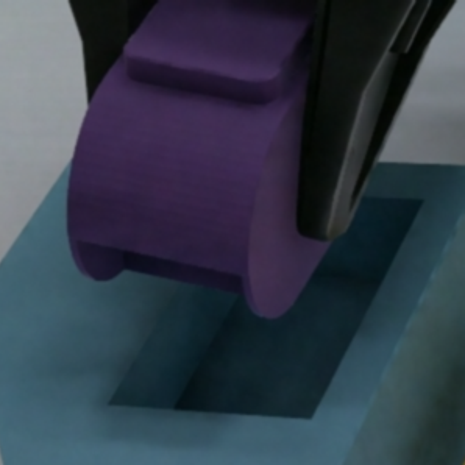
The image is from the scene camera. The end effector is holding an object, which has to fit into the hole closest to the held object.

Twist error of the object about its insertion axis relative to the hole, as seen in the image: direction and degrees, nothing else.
clockwise 4°

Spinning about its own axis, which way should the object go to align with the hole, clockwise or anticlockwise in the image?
It should go anticlockwise.

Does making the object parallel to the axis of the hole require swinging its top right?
No

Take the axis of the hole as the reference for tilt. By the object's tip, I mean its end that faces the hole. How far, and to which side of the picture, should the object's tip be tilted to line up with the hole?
5° to the right

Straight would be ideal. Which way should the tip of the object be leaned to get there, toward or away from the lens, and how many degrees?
Toward the lens, 7°

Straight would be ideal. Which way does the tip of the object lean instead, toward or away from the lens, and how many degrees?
Away from the lens, 7°

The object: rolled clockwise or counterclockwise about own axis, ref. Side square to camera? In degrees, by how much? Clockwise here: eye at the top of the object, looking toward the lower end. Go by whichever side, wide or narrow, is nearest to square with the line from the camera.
Clockwise, 25 deg

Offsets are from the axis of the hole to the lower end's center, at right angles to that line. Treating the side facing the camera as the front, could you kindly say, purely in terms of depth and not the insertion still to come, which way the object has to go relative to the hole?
Toward the front
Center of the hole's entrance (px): (271, 298)
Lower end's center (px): (239, 233)
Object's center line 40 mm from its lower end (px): (226, 38)
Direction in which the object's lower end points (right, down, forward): [0.07, 0.76, 0.65]
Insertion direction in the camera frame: [0.17, 0.82, 0.55]
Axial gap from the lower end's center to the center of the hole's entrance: 13 mm
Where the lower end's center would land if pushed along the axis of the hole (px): (251, 295)
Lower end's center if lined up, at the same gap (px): (260, 236)
